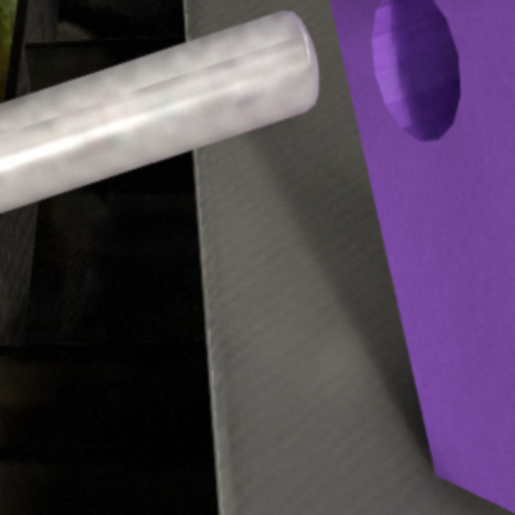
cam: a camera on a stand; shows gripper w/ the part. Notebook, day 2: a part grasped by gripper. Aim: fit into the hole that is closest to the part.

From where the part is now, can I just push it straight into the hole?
Not yet. Tilt the part's rear end 8.5 deg towards the camera, pivoting on its leading end. Shift the part 3.8 mm down in the image and 3.4 mm away from the camera. Then push it straight in.
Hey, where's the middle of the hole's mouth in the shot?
[413, 65]
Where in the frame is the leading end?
[305, 58]
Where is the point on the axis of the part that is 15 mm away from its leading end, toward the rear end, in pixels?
[149, 108]
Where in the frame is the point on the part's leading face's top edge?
[293, 6]
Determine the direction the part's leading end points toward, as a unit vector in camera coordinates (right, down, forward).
[0.95, -0.31, 0.02]
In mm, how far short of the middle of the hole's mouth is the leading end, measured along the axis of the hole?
12.3 mm
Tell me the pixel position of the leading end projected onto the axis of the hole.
[301, 104]
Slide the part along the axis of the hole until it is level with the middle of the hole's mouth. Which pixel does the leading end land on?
[423, 18]
